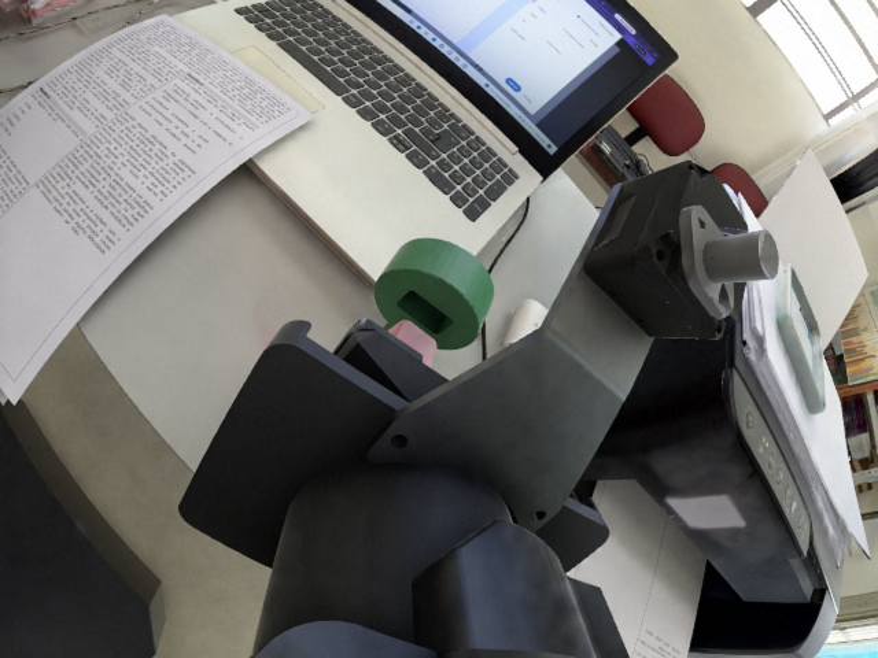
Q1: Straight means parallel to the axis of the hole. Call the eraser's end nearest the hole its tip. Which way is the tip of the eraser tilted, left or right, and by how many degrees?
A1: Left, 4 degrees
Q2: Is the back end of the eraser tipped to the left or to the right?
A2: right
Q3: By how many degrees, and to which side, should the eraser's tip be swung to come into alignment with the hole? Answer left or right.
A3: 4 degrees, right
